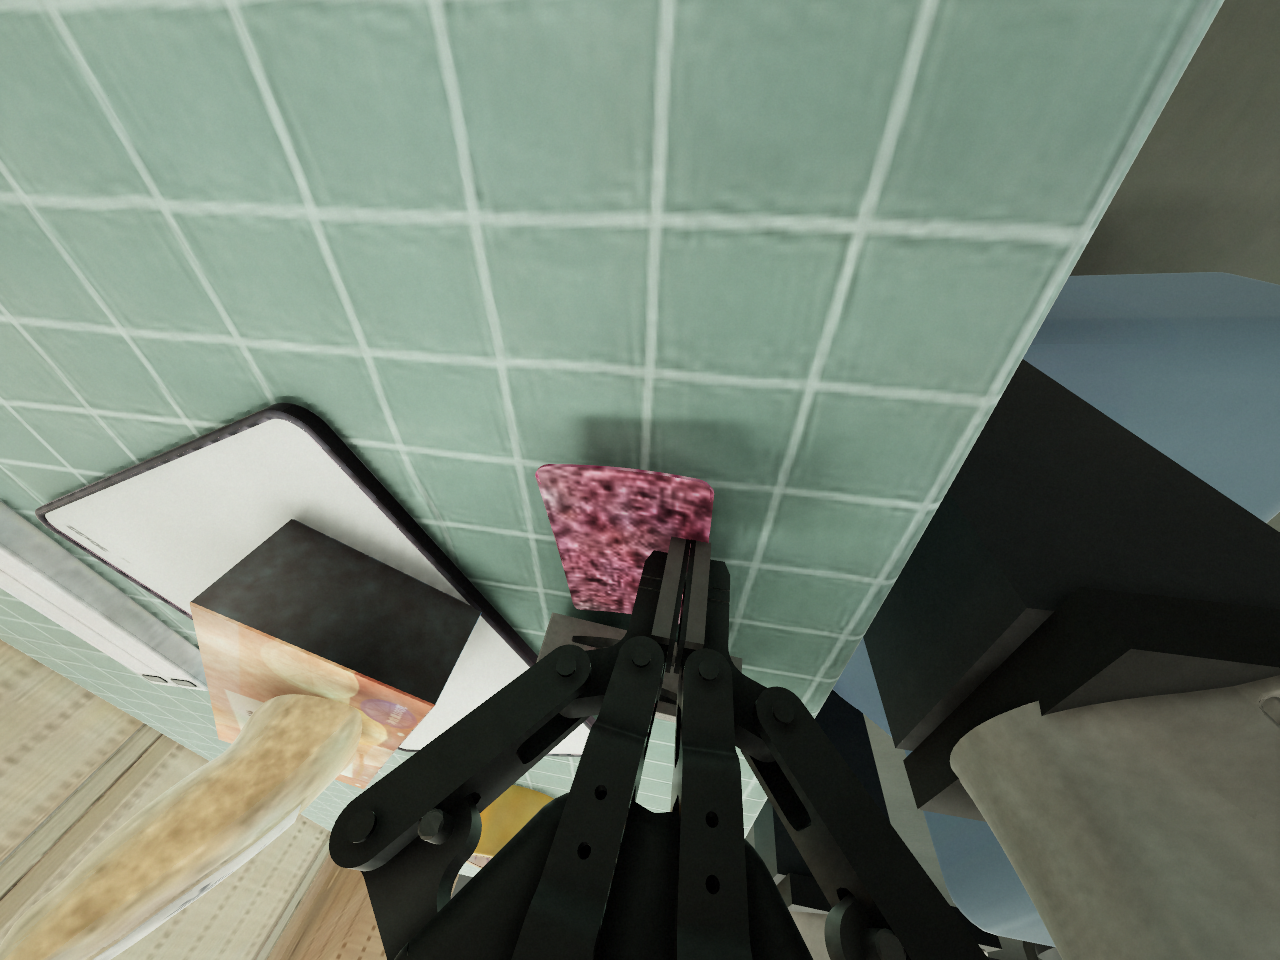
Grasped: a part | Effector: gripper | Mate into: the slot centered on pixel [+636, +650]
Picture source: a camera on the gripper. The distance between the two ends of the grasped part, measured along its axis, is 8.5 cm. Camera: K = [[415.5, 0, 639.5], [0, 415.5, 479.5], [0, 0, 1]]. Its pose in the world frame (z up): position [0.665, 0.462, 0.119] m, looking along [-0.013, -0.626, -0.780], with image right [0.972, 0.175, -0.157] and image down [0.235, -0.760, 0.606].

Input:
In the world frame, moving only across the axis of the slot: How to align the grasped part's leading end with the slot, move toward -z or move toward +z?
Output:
+z
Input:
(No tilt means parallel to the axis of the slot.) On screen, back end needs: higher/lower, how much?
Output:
Lower, 15°
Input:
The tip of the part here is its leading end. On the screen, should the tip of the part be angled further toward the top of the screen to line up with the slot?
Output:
Yes
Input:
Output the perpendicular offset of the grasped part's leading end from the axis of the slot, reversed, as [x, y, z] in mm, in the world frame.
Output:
[3.7, -4.1, 11.9]
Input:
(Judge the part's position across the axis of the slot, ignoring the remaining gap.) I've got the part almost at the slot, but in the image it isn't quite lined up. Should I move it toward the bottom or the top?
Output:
bottom
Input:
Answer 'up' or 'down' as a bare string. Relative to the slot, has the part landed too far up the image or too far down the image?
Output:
up
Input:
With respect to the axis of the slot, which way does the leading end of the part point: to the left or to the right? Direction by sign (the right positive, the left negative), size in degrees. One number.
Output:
9
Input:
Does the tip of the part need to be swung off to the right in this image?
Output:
No.
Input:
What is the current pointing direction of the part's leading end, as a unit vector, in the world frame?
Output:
[0.20, -0.97, -0.10]
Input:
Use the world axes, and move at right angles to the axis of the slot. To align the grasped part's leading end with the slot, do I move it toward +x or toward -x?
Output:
+x
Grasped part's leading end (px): (636, 616)
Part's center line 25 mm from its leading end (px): (632, 584)
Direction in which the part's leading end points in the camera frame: [0.04, 0.73, 0.69]
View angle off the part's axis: 29°
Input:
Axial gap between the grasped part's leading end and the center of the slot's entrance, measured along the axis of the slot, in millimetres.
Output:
Unclear from nearly end-on: probably 0 to 17 mm. A side view would settle it.
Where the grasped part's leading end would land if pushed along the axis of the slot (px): (634, 619)
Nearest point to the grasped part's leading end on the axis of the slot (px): (638, 647)
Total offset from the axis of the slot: 13.1 mm
